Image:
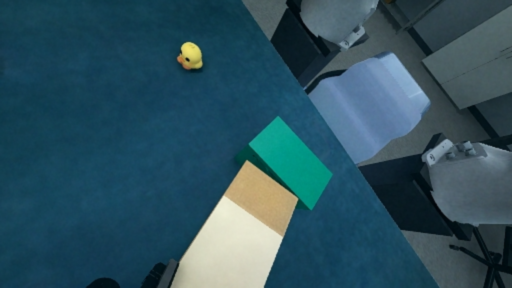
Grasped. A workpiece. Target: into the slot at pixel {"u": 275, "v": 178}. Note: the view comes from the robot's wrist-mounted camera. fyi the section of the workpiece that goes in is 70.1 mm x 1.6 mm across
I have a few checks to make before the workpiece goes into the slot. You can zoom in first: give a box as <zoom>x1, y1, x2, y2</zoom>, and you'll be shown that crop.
<zoom>120, 48, 360, 288</zoom>
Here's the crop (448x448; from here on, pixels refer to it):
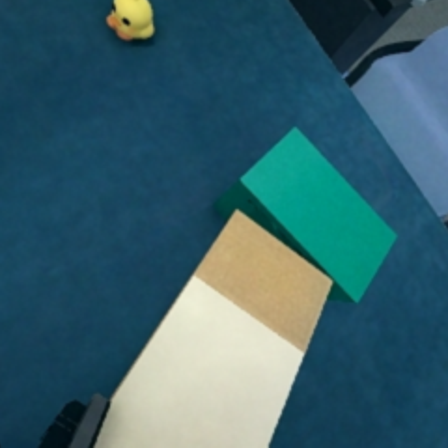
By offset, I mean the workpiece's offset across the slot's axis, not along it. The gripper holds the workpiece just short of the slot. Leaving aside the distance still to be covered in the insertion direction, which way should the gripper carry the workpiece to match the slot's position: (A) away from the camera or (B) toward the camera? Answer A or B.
A
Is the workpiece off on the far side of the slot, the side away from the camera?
No
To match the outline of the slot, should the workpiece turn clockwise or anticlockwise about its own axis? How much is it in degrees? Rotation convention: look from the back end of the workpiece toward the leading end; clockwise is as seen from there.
1° clockwise
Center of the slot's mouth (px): (290, 243)
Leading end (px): (285, 245)
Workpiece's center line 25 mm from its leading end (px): (264, 283)
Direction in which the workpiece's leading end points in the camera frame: [0.49, -0.70, 0.52]
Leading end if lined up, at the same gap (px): (282, 252)
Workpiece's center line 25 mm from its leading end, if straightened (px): (258, 279)
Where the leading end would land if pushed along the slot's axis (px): (293, 235)
